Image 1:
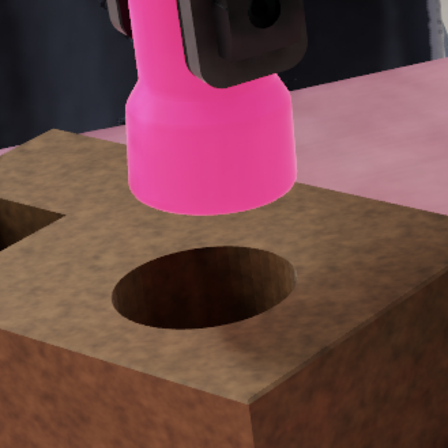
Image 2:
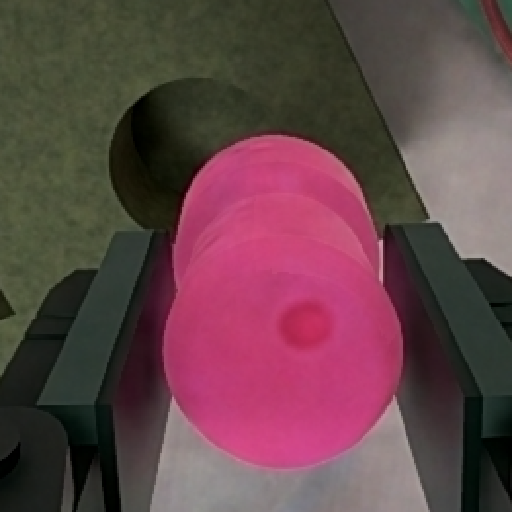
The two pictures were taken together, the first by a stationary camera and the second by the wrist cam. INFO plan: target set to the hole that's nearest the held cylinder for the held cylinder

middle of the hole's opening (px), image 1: [203, 286]
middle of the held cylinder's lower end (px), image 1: [213, 187]
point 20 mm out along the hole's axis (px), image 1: [192, 198]
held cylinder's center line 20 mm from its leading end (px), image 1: [207, 90]
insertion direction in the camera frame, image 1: [0.13, 0.89, 0.44]
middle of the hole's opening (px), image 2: [198, 164]
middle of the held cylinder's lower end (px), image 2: [274, 222]
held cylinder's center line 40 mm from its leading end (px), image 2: [281, 336]
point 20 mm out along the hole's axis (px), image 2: [190, 200]
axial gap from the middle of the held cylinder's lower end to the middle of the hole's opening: 28.1 mm
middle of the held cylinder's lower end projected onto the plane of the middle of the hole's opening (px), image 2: [269, 168]
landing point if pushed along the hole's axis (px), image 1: [230, 314]
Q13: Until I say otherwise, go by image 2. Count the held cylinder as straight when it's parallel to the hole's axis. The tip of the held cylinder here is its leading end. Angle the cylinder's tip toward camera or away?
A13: toward
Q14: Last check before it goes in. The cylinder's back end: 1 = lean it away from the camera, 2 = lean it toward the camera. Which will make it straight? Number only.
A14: 1
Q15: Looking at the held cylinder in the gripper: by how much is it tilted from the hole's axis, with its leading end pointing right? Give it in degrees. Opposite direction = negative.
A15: 1
